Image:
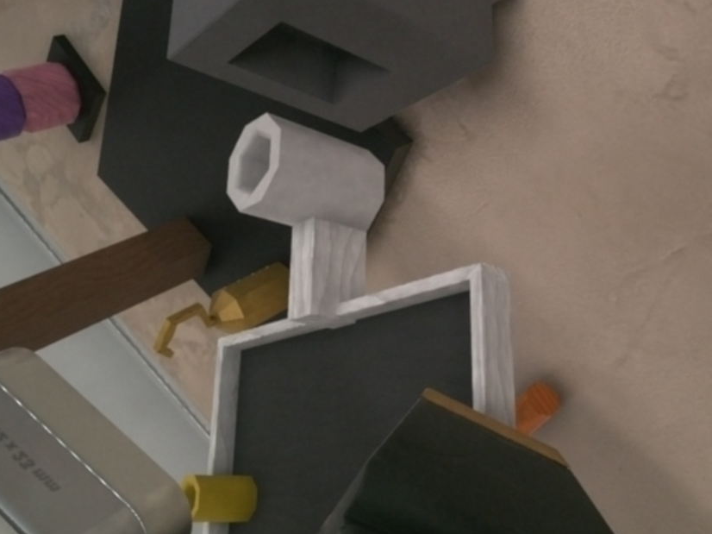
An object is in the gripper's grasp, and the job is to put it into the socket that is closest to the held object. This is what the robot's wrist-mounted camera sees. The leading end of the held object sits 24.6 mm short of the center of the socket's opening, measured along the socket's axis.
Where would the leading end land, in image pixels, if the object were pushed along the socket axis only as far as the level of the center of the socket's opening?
(312, 74)

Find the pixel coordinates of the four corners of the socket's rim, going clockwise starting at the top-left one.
(226, 62), (281, 21), (392, 71), (334, 105)

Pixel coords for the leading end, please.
(309, 138)

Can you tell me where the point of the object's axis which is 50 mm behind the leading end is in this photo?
(302, 281)

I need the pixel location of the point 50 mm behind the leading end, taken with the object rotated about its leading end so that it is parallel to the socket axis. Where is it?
(302, 281)

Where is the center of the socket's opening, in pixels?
(310, 67)

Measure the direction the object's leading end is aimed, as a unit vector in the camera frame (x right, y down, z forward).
[0.00, -0.95, 0.33]

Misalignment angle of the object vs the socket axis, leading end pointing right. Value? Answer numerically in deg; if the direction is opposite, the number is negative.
0.0

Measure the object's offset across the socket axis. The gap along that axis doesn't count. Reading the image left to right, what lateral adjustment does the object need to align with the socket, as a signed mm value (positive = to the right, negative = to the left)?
-0.7 mm

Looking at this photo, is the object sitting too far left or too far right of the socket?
It's sitting too far right.

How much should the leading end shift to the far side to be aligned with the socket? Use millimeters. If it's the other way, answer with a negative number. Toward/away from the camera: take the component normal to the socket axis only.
-4.7

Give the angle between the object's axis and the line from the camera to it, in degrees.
64.4°
